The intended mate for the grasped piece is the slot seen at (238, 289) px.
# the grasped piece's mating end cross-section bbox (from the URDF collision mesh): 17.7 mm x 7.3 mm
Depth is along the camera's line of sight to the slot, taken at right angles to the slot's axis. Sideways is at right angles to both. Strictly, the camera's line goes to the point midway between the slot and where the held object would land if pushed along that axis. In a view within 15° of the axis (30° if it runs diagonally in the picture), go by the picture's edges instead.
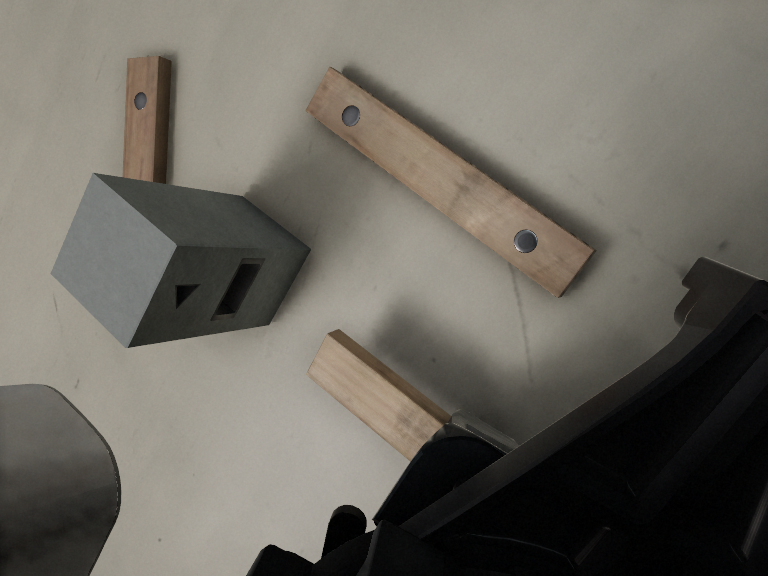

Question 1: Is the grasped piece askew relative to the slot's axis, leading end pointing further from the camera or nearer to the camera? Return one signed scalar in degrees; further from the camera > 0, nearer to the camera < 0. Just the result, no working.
-0.1
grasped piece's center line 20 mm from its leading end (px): [367, 388]
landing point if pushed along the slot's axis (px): [253, 293]
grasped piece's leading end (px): [321, 351]
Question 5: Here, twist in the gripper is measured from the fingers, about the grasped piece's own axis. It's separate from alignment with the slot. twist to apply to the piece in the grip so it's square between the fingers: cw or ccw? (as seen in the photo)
cw
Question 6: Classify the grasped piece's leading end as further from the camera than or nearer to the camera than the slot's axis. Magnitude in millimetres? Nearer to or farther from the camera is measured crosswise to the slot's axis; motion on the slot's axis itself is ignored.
further, 10 mm
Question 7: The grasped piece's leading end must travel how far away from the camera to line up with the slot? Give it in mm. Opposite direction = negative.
-10
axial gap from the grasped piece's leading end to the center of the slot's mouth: 33 mm
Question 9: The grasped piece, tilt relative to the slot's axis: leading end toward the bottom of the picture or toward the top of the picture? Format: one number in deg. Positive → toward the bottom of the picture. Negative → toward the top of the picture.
1.2
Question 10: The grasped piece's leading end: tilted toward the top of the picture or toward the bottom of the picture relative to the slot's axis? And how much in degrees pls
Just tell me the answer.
down, 1.2°
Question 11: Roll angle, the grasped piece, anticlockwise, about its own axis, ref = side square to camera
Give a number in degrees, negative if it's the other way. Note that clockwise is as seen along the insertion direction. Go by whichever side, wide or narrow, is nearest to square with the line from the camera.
32.5
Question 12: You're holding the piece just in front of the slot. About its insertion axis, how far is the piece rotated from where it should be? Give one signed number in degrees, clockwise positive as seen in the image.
-7.1°
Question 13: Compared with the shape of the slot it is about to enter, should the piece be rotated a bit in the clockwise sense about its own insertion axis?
Yes
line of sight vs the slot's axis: 60.0°
